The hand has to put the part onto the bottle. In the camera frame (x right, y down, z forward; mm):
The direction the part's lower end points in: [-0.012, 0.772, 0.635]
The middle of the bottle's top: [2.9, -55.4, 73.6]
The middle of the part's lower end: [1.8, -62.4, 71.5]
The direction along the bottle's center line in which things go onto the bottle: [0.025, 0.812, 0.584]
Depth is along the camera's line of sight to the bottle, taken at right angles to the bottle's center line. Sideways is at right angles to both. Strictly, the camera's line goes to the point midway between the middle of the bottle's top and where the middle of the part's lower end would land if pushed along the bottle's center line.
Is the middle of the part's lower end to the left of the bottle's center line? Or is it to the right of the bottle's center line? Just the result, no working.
Left
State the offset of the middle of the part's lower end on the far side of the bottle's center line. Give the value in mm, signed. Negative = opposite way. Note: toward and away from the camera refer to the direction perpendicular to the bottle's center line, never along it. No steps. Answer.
2.3
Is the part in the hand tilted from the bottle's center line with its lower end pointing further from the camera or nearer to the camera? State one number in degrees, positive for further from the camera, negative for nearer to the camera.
4
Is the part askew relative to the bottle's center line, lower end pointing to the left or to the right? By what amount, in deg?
Left, 2 degrees
